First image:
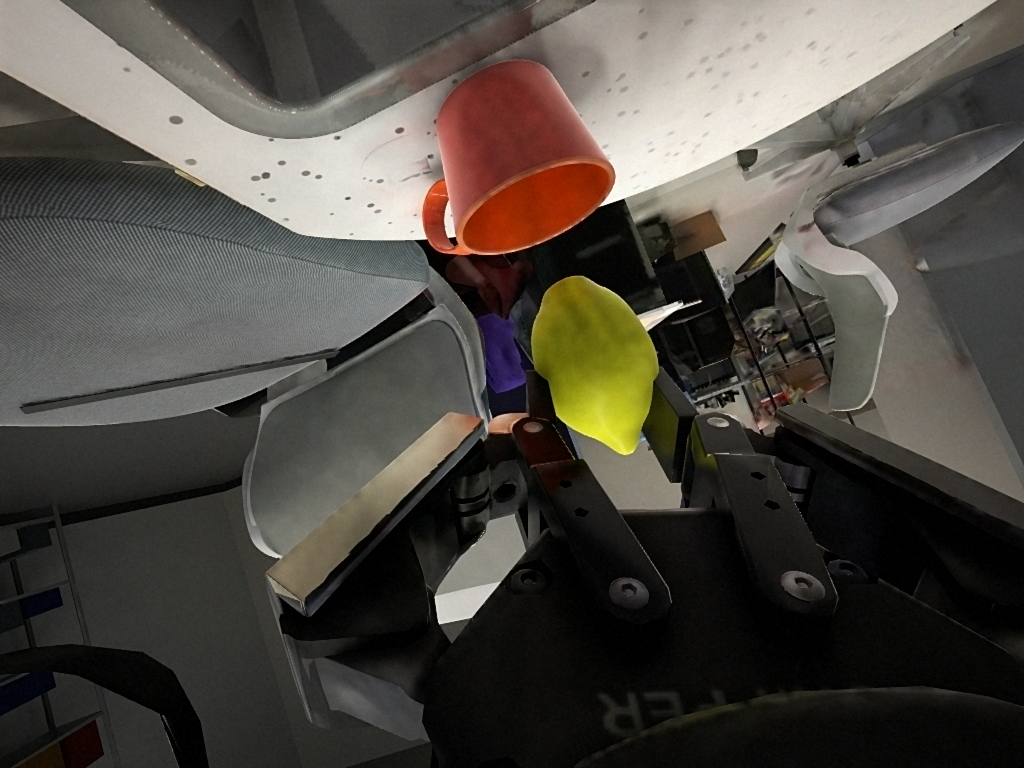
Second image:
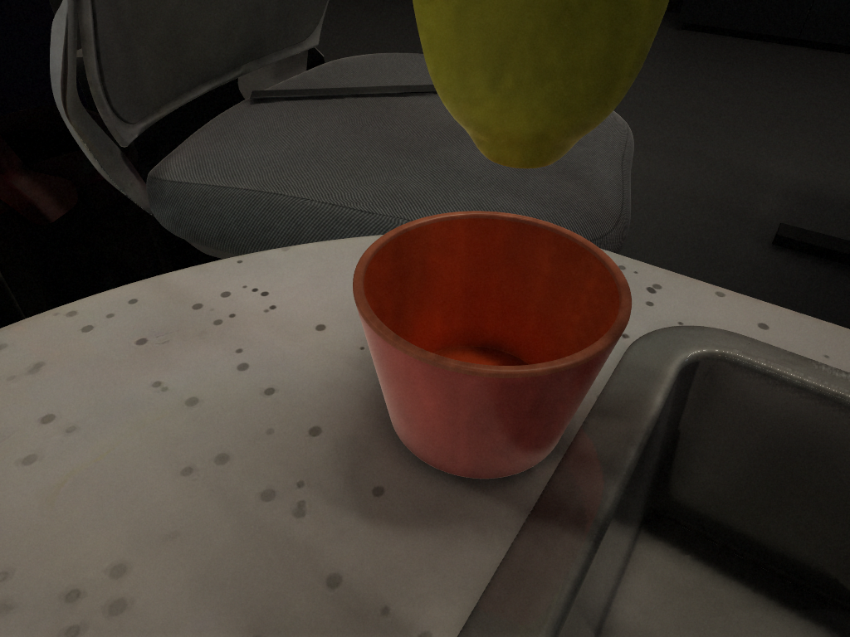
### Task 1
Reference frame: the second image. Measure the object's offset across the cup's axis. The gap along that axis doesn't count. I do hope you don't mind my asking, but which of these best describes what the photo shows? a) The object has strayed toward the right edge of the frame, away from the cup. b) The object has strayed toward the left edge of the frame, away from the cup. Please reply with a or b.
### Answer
a
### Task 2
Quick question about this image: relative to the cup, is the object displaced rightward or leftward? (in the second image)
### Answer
It's displaced rightward.
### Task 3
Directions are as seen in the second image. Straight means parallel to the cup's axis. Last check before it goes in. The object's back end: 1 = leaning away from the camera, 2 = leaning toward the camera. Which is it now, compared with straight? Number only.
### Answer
1
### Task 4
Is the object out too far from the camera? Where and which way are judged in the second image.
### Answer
No
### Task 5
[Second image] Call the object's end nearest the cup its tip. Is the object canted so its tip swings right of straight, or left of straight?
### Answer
Right
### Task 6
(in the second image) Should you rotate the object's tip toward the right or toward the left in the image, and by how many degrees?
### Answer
Toward the left, 3°
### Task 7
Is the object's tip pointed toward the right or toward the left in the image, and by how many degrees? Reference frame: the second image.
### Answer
Toward the right, 3°
